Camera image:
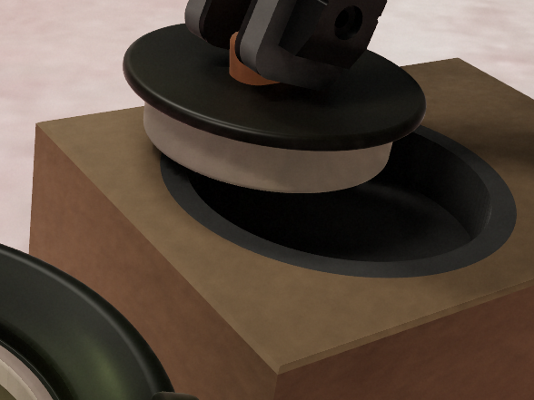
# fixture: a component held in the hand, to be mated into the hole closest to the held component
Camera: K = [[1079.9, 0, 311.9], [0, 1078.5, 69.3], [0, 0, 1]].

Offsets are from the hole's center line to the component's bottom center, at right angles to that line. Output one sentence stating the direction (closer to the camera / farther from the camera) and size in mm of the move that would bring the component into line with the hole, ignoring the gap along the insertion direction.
Move it 5.5 mm closer to the camera.

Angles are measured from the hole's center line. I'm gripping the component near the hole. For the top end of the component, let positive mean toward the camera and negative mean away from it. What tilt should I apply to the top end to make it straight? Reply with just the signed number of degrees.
1.6

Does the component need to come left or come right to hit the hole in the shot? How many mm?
Right, 15.3 mm

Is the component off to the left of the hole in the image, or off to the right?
It's off to the left.
